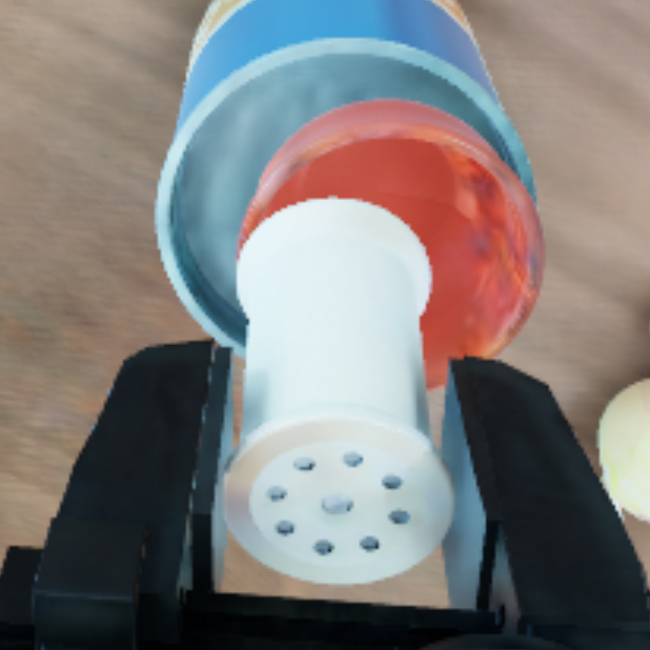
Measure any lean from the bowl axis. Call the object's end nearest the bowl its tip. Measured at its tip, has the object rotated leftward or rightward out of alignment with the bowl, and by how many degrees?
Rightward, 2°

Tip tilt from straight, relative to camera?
9° toward the camera.

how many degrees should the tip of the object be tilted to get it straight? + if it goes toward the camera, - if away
-9°

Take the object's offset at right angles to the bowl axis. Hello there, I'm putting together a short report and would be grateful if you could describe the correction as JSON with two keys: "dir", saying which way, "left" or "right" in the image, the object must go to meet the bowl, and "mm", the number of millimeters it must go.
{"dir": "right", "mm": 8.7}
